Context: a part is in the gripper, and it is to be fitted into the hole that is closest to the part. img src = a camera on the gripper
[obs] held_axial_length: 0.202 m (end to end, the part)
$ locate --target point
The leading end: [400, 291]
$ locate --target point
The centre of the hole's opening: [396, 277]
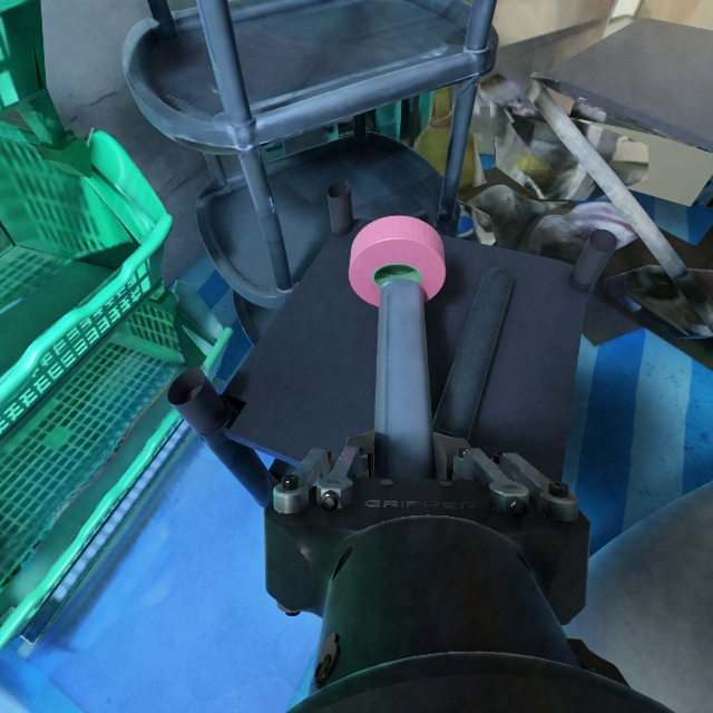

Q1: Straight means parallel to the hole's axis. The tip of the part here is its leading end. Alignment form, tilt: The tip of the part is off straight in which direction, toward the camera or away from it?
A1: The tip is off straight by 9° away from the camera.
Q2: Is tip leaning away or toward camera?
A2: away
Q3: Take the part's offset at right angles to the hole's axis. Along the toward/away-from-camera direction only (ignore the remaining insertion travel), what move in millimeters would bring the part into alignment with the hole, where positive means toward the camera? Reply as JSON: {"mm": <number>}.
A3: {"mm": 10}
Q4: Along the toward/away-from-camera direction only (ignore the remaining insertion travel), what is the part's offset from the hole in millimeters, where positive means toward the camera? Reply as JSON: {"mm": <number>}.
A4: {"mm": -10}
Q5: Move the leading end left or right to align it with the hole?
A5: left
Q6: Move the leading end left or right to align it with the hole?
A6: left
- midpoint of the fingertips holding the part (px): [402, 435]
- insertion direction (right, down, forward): [0.06, -0.81, 0.58]
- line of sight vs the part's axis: 37°
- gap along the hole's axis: 5 mm
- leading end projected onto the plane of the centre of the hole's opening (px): [400, 287]
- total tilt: 9°
